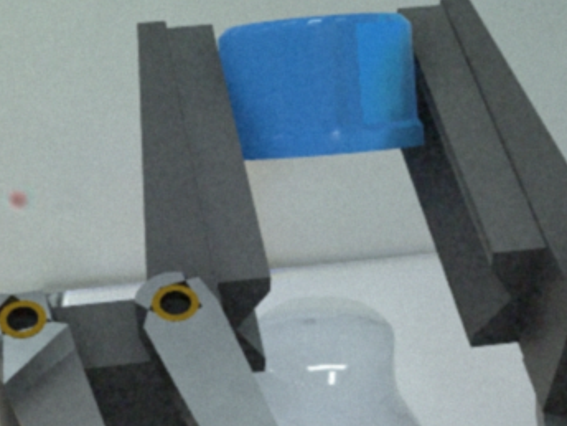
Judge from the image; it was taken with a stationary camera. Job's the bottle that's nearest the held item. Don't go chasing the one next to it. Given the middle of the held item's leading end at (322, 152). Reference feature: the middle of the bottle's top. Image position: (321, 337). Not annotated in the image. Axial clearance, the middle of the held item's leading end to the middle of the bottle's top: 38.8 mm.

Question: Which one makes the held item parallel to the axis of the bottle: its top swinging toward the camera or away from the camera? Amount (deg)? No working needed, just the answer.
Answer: Toward, 27°
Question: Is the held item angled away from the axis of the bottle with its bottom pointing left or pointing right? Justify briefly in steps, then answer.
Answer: Bottom at (322, 152)
20 mm back along its center line: (313, 27)
If it were straight, that would be at (321, 38)
The difference has a component of 8.3 px left
At about 6.37 px/mm, that's 8.3 / 6.37 = 1.3 mm
Its top leans asin(1.3 / 20) = 4° that way, so its bottom points right
Answer: Right
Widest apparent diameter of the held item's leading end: 202 px
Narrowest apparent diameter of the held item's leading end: 8 px
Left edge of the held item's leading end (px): (222, 159)
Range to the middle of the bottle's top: 23.6 cm
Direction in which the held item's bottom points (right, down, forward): [0.08, 0.99, 0.08]
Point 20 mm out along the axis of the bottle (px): (320, 243)
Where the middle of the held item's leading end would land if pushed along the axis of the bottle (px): (324, 343)
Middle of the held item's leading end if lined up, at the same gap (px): (320, 147)
